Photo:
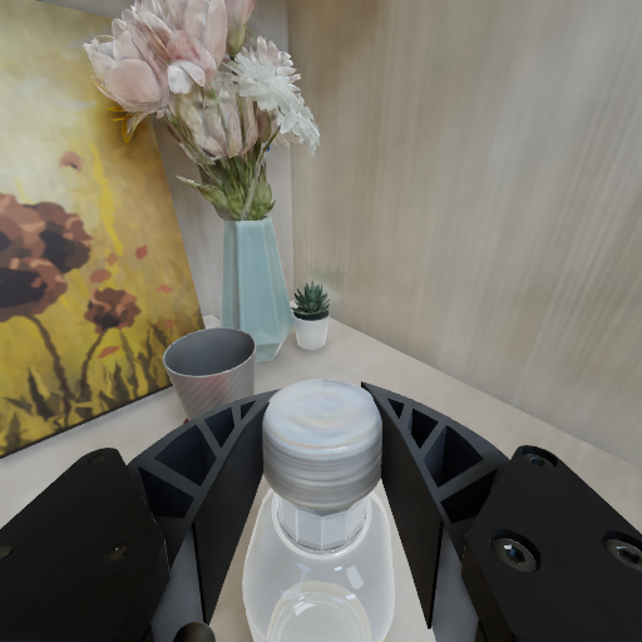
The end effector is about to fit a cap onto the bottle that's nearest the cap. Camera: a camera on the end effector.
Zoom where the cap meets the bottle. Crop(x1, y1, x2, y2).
crop(190, 360, 440, 610)
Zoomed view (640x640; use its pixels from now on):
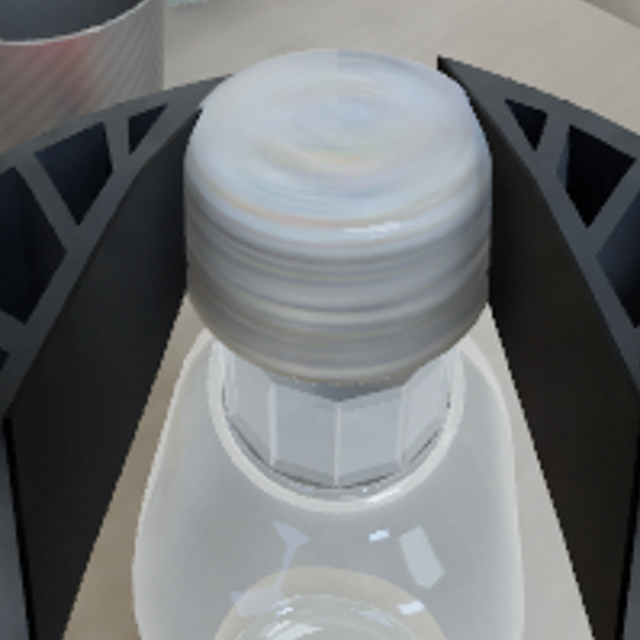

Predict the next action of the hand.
Swing the cap's tail end 9° closer to the camera, pivoting on its leading end. Move the cap 0.19 cm farther from the camera. Then slide it straight on.

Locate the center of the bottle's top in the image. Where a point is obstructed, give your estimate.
x=338, y=285

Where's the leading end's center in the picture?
x=339, y=251

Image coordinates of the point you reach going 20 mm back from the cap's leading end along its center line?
x=338, y=124

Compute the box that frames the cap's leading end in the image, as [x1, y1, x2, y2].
[184, 156, 494, 388]

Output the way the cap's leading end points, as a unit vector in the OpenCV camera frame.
[0.01, 0.94, 0.33]

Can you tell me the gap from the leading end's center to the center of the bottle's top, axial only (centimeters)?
0.94 cm

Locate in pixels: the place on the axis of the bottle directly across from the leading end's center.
x=339, y=240

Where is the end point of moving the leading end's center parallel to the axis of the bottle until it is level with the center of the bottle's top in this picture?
x=338, y=297

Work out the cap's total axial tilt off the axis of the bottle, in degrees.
9°
